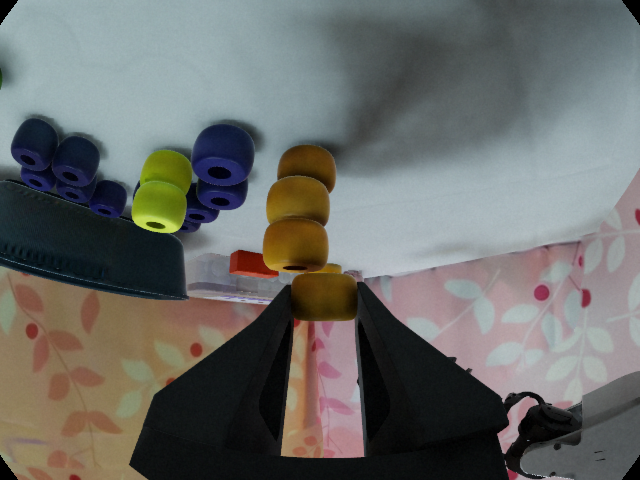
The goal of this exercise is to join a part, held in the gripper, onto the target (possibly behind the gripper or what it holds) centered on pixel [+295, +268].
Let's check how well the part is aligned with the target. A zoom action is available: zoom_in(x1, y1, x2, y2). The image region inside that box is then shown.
zoom_in(210, 190, 440, 420)
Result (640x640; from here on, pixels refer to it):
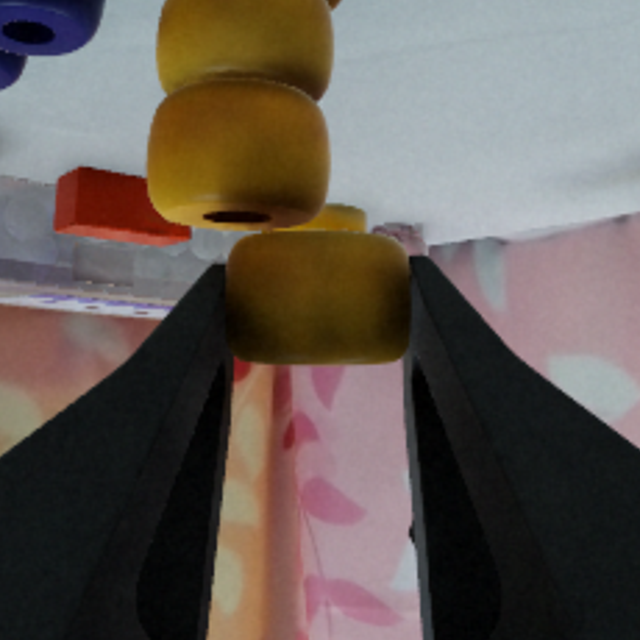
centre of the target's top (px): (237, 218)
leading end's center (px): (319, 239)
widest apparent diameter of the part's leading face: 171 px
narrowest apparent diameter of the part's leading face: 21 px
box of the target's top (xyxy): [155, 200, 319, 232]
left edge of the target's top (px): (155, 217)
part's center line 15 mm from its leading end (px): (318, 338)
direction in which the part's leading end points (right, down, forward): [0.01, -0.97, 0.25]
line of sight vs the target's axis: 79.0 deg
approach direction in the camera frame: [0.00, -0.96, 0.30]
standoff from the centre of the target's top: 3.2 mm
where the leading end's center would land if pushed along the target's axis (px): (319, 218)
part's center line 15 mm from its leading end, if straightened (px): (319, 338)
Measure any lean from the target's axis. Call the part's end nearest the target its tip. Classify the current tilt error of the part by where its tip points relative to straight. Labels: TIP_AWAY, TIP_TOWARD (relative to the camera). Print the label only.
TIP_TOWARD
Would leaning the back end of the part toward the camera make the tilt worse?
No
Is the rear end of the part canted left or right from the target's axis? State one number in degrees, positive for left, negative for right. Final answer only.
0.5
